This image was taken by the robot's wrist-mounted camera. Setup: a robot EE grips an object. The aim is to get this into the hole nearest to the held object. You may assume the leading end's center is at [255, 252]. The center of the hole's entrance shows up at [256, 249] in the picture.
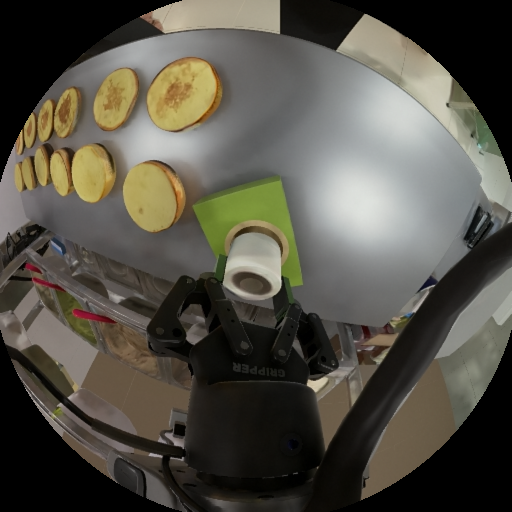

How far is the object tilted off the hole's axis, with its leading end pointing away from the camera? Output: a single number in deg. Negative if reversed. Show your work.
Leading end at [255, 252]
30 mm back along its center line: [252, 272]
If it were straight, that would be at [251, 268]
The difference has a component of 3.7 px away from the camera
At about 0.75 px/mm, that's 3.7 / 0.75 = 4.9 mm
Its tail end leans asin(4.9 / 30) = 9° that way, so its leading end points towards the camera
Answer: -9
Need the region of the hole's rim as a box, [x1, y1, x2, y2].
[230, 225, 282, 270]
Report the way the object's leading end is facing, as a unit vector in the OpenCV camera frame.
[0.07, -0.70, 0.71]
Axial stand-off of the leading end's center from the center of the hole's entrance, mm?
6.2 mm
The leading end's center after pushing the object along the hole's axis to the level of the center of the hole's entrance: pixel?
[255, 249]
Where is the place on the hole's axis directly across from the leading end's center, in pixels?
[255, 252]
